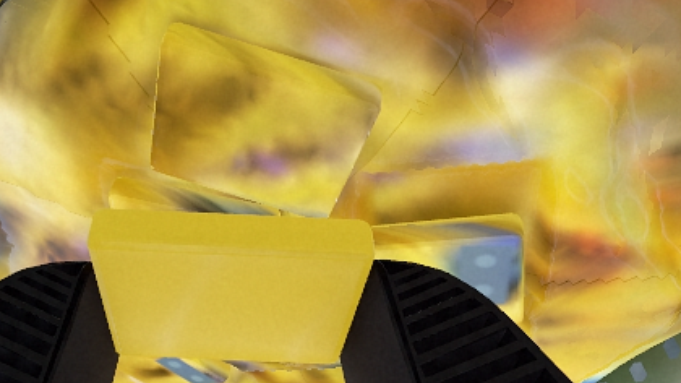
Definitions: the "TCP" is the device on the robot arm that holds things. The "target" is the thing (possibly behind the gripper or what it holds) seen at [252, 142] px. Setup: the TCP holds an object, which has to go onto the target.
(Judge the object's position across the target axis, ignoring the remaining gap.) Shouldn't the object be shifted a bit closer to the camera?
Yes
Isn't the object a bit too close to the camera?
No
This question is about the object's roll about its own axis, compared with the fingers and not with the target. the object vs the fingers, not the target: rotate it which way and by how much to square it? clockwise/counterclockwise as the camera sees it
counterclockwise, 2°
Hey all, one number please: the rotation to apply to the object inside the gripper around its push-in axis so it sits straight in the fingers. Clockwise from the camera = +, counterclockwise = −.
-2°
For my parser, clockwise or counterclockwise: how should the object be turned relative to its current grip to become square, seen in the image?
counterclockwise
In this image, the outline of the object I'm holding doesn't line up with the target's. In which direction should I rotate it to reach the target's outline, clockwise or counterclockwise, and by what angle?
Clockwise, 9°.
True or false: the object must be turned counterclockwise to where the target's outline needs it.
False
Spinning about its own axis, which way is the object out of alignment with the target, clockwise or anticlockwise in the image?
It's out anticlockwise.
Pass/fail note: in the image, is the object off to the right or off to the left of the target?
Off to the right
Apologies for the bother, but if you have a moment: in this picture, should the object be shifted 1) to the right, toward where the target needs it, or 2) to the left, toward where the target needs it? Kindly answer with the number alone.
2
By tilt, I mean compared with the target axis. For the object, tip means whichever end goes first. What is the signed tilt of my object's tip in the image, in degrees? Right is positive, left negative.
-11°
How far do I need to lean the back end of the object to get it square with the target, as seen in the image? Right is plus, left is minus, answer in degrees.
-11°
